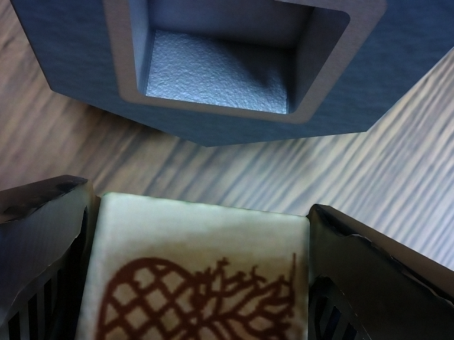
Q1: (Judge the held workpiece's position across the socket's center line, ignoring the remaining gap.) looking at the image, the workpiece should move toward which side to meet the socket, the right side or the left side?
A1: the right side
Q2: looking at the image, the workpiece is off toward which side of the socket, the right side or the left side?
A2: the left side
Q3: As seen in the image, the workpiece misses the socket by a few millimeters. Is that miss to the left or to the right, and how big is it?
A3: To the left, 2 mm
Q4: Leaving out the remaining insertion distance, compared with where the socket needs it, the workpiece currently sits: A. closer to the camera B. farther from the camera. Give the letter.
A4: B
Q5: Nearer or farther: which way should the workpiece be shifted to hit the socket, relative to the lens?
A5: Nearer
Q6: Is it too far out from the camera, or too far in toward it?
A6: Too far out from the camera, 2 mm.
